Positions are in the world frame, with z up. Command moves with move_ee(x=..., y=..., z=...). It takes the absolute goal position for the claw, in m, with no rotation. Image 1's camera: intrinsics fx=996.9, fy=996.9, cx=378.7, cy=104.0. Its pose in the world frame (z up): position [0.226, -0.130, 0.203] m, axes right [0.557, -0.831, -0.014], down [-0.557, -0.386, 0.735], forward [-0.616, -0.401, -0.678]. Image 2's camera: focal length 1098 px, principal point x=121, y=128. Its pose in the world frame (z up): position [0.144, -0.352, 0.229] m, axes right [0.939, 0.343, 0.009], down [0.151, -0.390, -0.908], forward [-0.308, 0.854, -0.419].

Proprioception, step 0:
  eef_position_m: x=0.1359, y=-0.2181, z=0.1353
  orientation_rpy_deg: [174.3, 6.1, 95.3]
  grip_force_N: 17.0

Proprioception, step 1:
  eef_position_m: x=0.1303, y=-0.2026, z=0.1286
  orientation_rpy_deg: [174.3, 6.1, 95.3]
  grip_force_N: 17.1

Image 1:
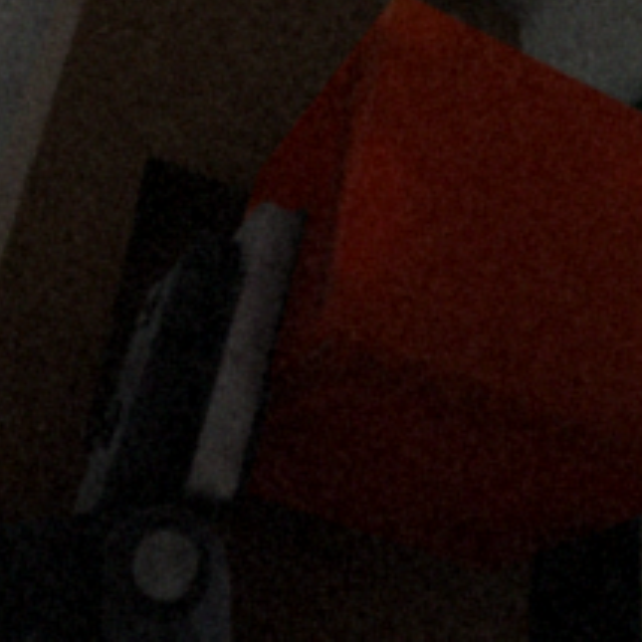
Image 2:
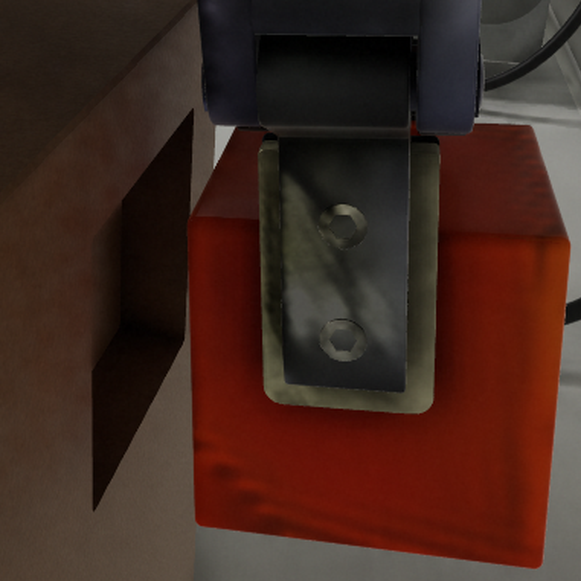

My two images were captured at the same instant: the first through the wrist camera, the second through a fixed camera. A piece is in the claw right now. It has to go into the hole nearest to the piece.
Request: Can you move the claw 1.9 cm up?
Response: move_ee(x=0.1303, y=-0.2026, z=0.1476)

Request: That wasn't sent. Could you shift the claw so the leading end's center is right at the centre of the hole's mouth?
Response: move_ee(x=0.1149, y=-0.1933, z=0.1201)

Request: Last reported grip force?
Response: 17.1 N
